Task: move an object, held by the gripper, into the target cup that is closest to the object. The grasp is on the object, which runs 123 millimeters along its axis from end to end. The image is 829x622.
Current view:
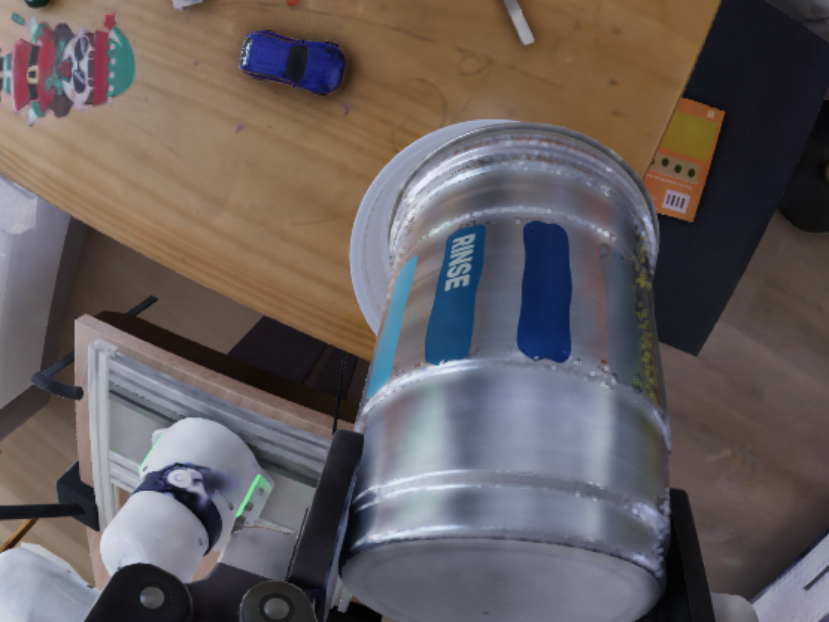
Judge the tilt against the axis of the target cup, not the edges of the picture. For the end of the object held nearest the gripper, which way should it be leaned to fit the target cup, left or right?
right
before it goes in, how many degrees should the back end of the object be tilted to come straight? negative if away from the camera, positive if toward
+18.4°
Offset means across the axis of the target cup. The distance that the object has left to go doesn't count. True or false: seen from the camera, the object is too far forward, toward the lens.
True
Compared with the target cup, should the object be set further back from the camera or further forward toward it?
Further back
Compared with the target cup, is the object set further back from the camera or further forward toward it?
Further forward
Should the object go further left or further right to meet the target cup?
left
